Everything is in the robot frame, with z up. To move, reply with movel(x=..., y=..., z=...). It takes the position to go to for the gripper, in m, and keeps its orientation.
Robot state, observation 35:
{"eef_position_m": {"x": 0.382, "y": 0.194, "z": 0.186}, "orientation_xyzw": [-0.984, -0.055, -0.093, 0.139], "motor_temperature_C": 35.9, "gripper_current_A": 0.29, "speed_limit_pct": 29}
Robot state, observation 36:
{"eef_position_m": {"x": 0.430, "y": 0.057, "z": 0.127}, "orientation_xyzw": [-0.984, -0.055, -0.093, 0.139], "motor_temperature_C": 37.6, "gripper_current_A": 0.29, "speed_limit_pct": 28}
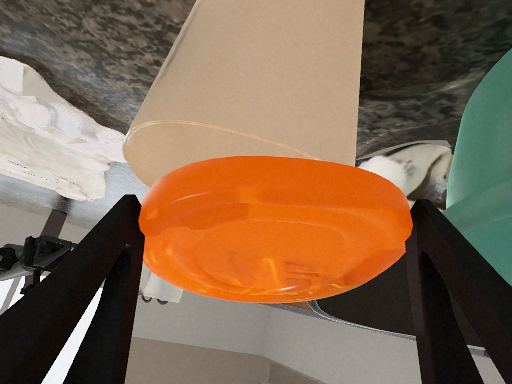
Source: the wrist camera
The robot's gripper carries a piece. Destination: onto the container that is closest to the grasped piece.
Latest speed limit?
28%
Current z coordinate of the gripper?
0.127 m
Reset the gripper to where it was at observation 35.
movel(x=0.382, y=0.194, z=0.186)
